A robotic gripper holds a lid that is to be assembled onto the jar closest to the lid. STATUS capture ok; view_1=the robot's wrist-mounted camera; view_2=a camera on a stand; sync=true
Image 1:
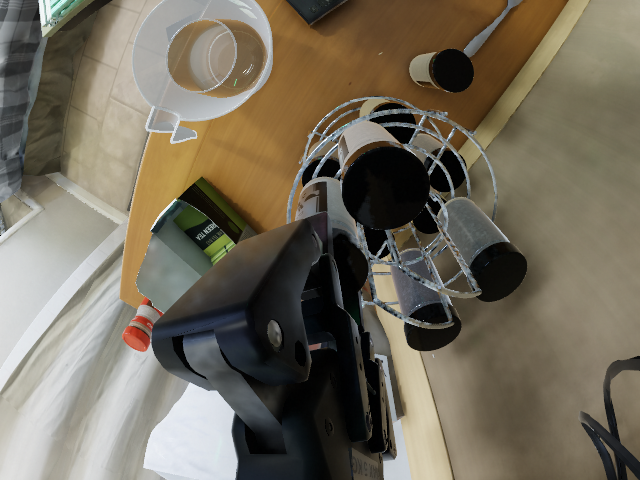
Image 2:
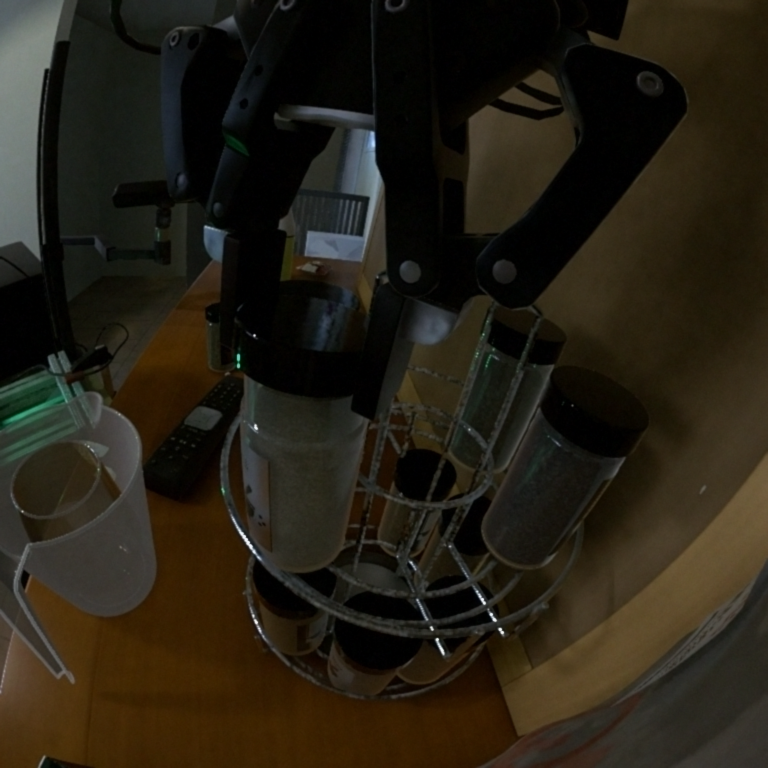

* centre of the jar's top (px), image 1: [325, 249]
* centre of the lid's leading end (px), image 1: [325, 261]
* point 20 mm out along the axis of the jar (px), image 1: [324, 270]
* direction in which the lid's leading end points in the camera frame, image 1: [-0.08, -0.54, 0.84]
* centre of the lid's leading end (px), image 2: [305, 358]
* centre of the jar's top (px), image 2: [305, 402]
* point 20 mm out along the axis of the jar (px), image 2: [310, 347]
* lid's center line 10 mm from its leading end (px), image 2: [310, 327]
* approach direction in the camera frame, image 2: [-0.18, 0.84, 0.52]
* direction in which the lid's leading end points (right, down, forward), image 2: [-0.24, 0.86, 0.45]
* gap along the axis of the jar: 15 mm
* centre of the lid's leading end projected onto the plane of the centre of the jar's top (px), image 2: [302, 398]
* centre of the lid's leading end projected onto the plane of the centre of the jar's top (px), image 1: [325, 246]

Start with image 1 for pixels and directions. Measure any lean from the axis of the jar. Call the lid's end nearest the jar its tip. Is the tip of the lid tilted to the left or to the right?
The tip is tilted to the left.

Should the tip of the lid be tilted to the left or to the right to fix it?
The tip should be tilted to the right.

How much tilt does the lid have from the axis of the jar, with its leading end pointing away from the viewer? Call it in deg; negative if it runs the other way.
0

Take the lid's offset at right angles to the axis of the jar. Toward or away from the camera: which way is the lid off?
Toward the camera

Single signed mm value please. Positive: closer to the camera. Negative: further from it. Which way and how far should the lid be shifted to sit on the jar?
-2
